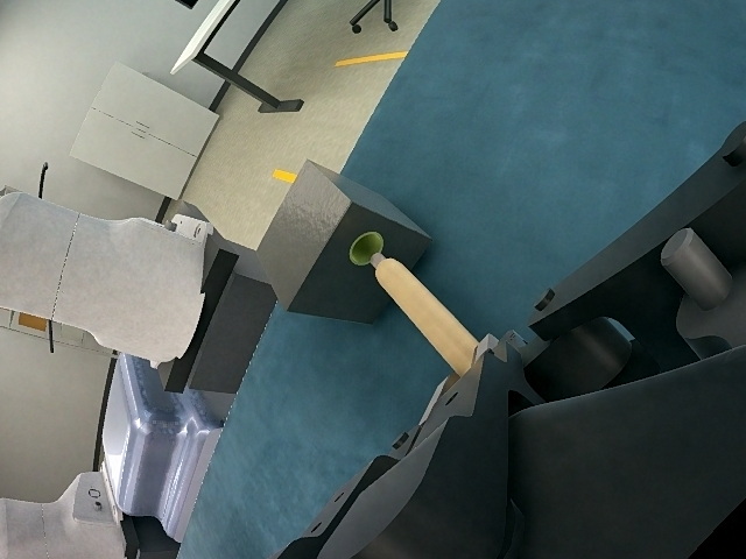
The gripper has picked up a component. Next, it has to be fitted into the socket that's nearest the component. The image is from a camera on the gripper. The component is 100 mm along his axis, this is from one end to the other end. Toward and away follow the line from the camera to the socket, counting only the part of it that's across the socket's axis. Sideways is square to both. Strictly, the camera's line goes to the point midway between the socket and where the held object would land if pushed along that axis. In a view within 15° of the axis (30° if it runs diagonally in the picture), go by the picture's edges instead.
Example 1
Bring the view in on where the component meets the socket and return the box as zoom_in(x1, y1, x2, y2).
zoom_in(300, 170, 460, 330)
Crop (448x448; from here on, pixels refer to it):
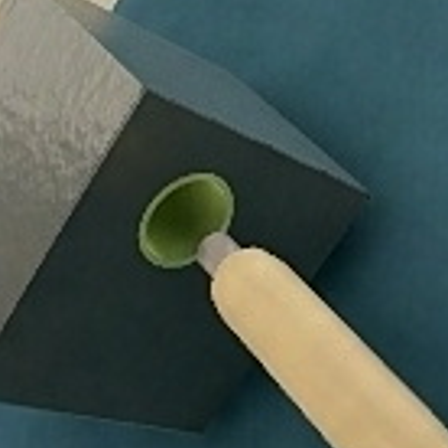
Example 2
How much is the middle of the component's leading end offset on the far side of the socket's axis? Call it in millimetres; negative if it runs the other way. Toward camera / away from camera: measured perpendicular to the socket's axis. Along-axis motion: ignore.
-2.4
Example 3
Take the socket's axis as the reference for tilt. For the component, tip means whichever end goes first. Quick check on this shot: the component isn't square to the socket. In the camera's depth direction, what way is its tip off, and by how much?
Toward the camera, 4°
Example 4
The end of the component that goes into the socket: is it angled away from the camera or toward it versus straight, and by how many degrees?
Toward the camera, 4°
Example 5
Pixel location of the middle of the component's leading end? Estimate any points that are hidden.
[210, 244]
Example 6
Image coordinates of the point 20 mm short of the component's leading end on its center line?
[283, 324]
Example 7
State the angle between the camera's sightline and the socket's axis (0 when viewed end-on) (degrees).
46
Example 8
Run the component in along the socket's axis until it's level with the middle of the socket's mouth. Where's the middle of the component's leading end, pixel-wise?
[181, 212]
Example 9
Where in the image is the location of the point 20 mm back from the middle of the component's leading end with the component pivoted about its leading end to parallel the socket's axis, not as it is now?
[279, 322]
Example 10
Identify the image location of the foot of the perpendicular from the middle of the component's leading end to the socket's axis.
[216, 253]
